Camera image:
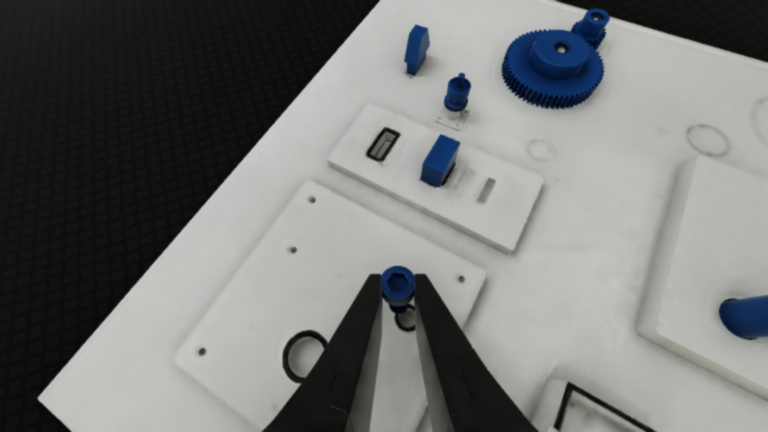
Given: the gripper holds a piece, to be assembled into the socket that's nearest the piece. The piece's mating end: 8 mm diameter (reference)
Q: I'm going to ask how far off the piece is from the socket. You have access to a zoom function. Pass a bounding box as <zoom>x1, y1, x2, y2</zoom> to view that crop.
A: <zoom>330, 240, 430, 340</zoom>
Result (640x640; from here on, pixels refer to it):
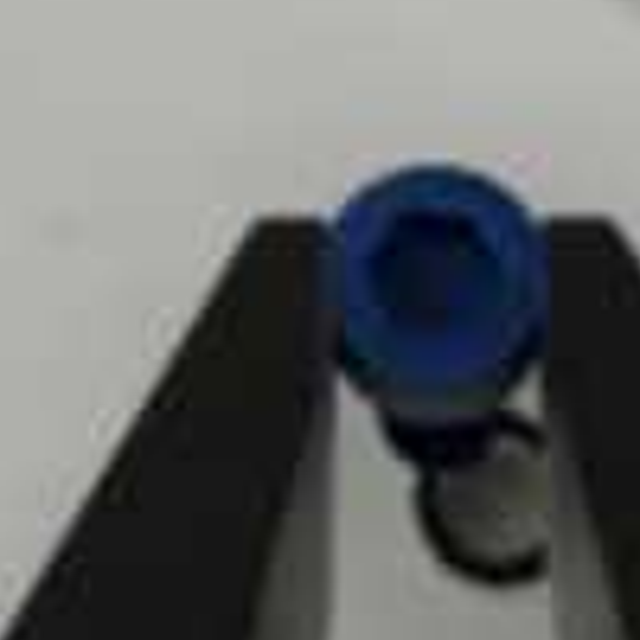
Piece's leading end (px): (440, 414)
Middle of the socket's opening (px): (497, 497)
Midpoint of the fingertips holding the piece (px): (411, 279)
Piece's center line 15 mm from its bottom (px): (436, 344)
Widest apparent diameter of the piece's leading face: 124 px
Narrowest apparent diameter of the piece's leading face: 122 px
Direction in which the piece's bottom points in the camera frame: [0.05, 0.52, 0.85]
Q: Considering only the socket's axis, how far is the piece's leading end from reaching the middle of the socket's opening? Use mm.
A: Hard to tell when looking along the axis: probably 13 to 30 mm. A look from the side would help.
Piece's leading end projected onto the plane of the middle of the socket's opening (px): (439, 452)
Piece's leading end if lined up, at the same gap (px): (505, 465)
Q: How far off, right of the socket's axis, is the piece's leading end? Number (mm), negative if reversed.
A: -4.2
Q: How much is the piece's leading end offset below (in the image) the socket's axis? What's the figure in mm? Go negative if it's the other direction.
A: -3.2
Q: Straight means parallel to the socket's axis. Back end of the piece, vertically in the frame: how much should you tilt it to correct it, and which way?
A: 7.8°, down
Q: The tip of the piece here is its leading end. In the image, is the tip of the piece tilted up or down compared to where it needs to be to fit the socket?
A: down
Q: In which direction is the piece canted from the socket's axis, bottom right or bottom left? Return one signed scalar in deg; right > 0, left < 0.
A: 0.6
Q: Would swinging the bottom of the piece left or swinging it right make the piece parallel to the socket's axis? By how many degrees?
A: 0.6 degrees left
